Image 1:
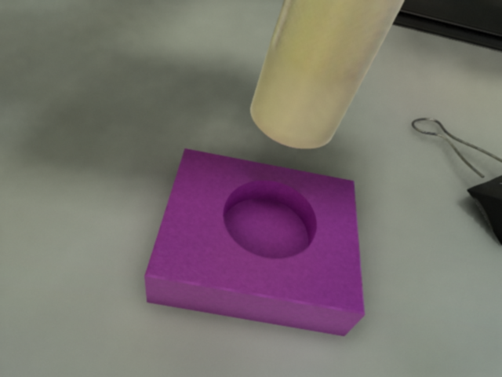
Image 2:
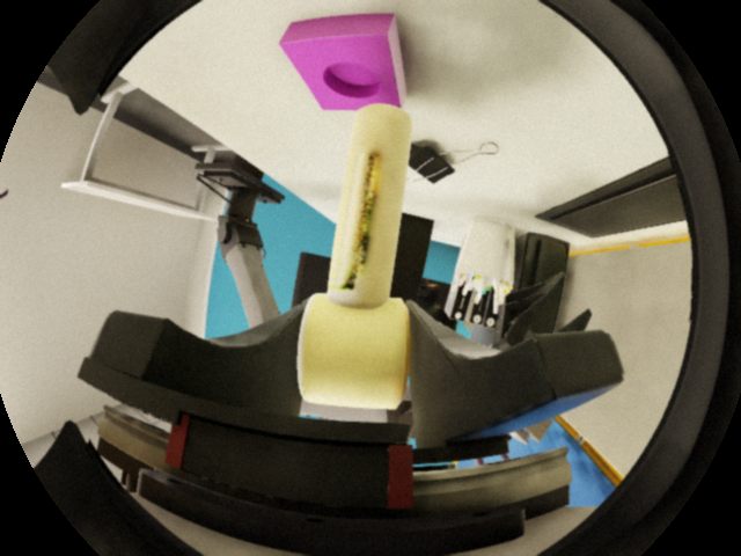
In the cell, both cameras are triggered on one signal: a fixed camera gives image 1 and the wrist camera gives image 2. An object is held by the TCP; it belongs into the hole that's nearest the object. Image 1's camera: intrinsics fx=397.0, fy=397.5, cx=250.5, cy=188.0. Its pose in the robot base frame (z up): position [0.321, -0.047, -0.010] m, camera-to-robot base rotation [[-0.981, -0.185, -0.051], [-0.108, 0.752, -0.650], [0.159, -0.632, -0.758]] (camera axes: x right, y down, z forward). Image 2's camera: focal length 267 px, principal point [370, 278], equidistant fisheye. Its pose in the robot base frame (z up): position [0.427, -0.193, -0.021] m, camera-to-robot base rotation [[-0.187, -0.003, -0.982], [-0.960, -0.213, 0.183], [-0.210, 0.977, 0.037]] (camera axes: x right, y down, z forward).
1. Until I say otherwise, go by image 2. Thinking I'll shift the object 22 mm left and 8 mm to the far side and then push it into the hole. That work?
Not yet. Swing the object's back end 7 degrees left and 3 degrees to the near side, pivoting on its leading end. Then make that move, and guide it straight in.
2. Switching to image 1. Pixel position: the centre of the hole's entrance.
[270, 216]
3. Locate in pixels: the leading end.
[290, 125]
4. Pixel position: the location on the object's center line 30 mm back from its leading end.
[321, 48]
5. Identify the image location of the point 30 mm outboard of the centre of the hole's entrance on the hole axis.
[289, 160]
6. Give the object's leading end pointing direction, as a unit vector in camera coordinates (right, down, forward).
[-0.26, 0.68, 0.68]
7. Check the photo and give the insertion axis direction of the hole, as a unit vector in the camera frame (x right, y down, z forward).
[-0.16, 0.63, 0.76]
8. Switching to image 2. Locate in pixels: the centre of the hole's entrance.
[351, 81]
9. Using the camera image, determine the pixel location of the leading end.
[383, 115]
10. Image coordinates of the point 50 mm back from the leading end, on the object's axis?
[374, 203]
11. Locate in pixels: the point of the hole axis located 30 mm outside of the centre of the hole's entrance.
[338, 121]
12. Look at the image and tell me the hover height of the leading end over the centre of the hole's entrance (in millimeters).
24 mm
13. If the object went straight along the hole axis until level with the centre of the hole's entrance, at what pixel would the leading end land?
[391, 83]
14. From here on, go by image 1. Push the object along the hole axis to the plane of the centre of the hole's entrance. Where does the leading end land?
[276, 169]
